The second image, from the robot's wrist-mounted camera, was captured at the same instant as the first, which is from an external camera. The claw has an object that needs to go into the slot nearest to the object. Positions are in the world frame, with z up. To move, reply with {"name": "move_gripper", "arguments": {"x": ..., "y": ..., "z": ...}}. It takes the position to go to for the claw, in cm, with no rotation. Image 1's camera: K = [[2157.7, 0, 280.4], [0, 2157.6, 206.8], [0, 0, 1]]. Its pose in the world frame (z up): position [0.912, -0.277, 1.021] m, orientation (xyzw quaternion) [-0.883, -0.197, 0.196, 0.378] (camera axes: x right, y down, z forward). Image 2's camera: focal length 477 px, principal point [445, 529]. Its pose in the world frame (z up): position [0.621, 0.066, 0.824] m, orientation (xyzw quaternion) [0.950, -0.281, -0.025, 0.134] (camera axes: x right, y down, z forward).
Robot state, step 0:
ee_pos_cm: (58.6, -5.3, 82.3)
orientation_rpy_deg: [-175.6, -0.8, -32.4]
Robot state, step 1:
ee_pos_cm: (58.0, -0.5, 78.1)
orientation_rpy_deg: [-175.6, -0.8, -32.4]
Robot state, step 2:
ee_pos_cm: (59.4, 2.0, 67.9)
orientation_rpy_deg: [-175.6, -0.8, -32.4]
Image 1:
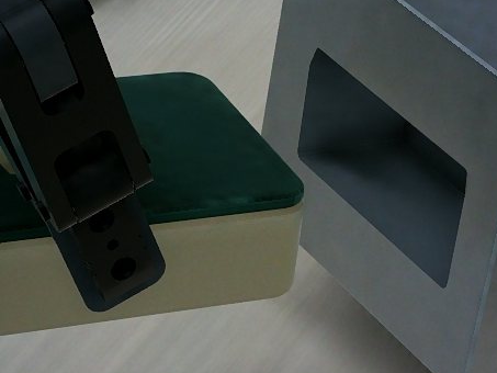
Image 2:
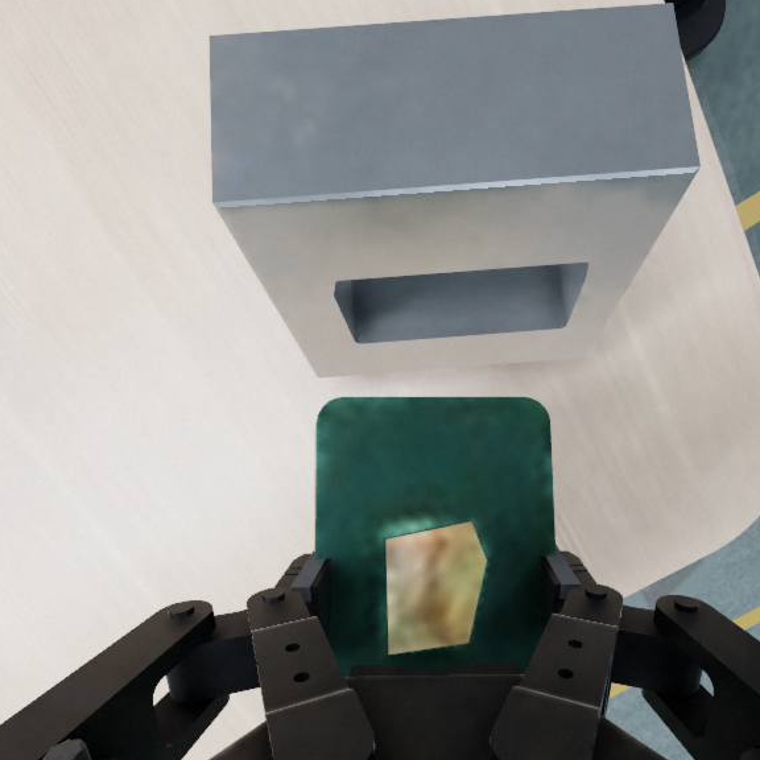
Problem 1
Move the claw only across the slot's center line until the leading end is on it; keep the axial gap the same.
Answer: {"name": "move_gripper", "arguments": {"x": 60.5, "y": 1.6, "z": 68.4}}
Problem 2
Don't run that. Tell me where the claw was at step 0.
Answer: (58.6, -5.3, 82.3)
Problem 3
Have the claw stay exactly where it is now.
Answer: {"name": "move_gripper", "arguments": {"x": 59.4, "y": 2.0, "z": 67.9}}
